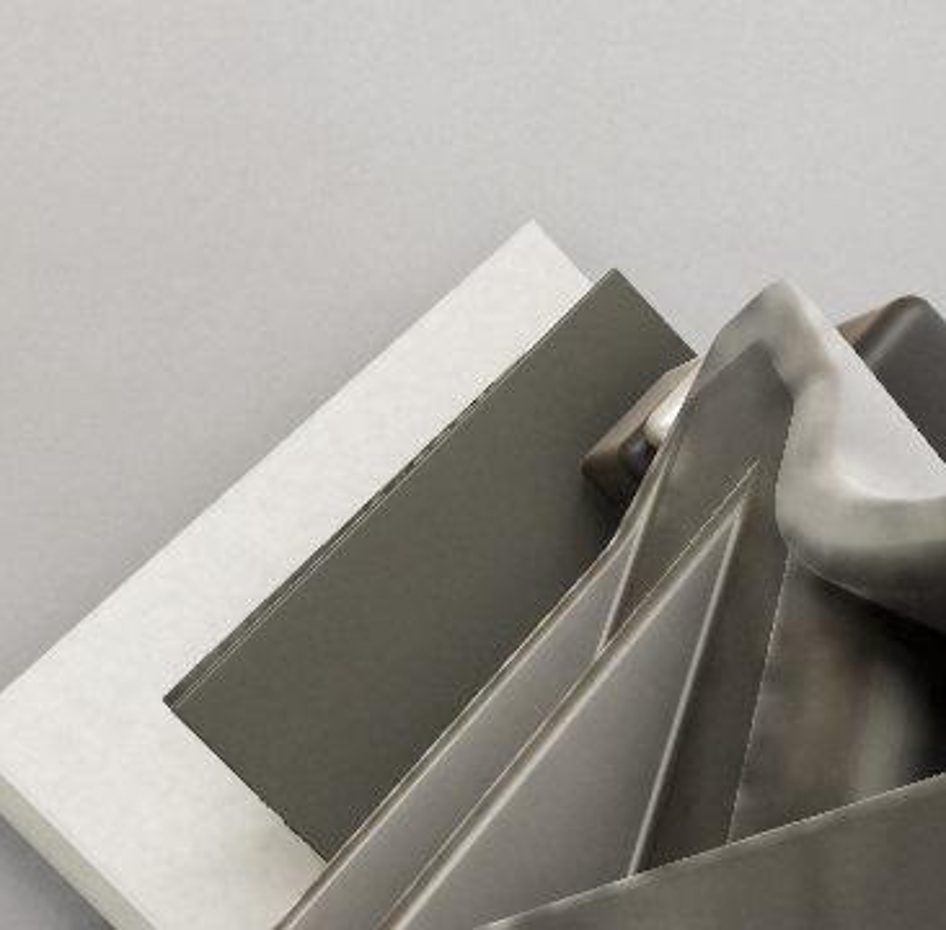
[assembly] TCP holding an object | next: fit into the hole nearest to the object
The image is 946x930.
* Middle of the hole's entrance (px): (517, 672)
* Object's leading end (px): (587, 663)
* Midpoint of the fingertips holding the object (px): (895, 376)
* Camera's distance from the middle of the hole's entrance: 20.3 cm
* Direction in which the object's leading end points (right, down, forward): [-0.29, 0.13, 0.95]
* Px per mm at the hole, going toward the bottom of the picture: 7.4
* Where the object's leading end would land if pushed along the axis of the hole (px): (485, 699)

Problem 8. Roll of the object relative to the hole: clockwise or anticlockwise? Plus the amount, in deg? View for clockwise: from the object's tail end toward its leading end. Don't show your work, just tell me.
2° anticlockwise

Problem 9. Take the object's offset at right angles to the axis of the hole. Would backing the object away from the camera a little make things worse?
No

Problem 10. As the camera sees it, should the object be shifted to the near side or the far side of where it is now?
the far side

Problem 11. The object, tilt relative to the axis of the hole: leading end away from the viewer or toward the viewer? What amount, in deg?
8° away

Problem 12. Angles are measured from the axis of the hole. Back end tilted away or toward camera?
toward
